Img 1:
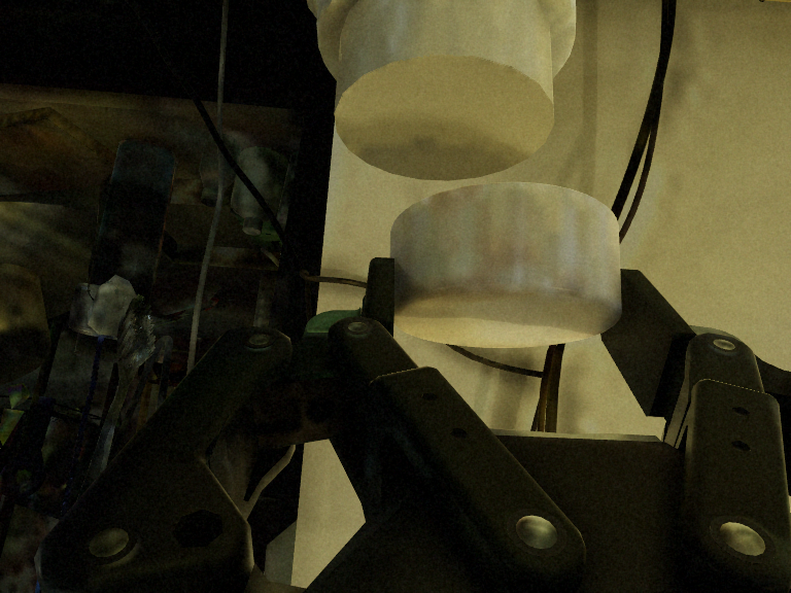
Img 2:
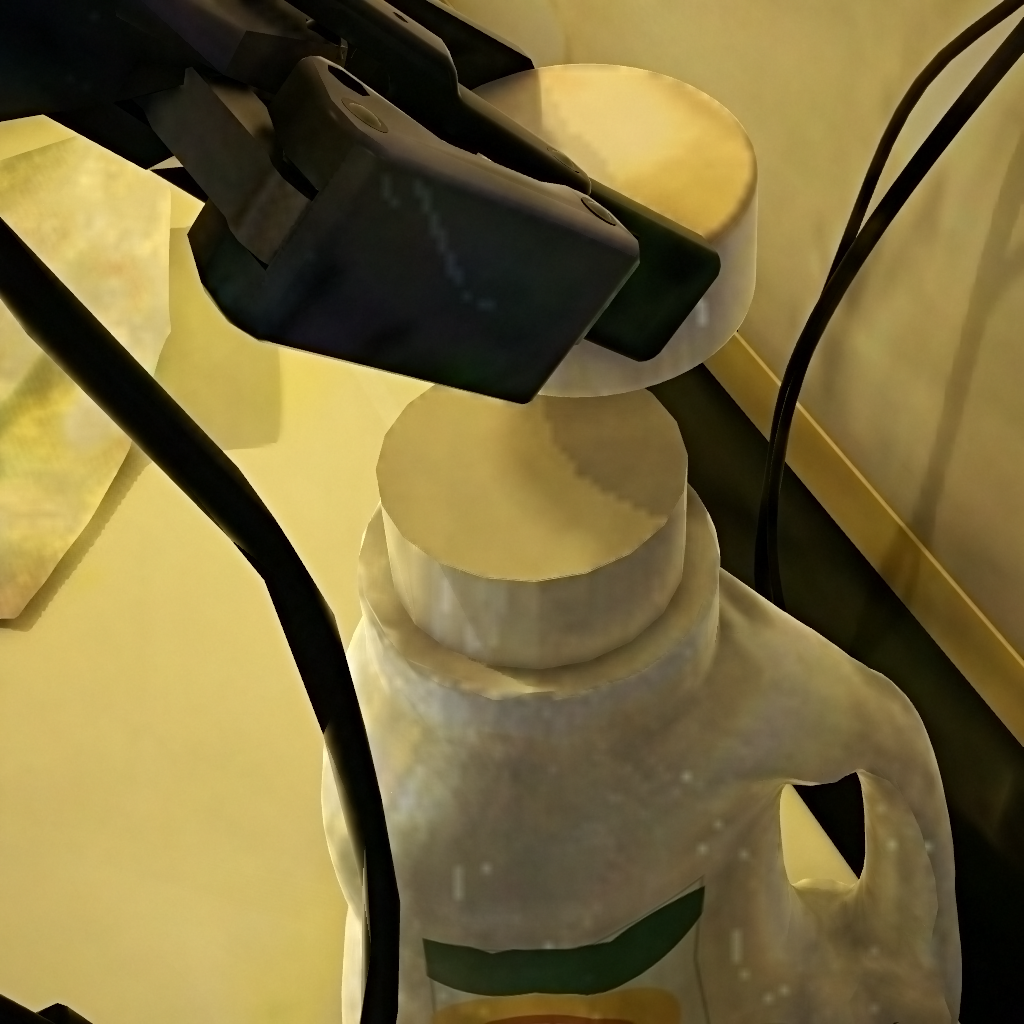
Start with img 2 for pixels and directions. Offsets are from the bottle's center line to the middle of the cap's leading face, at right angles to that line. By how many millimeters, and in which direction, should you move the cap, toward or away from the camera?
26 mm toward the camera
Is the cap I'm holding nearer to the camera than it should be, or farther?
It's farther than it should be.
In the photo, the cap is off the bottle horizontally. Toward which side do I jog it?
The left side
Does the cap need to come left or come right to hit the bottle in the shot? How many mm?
Left, 11 mm
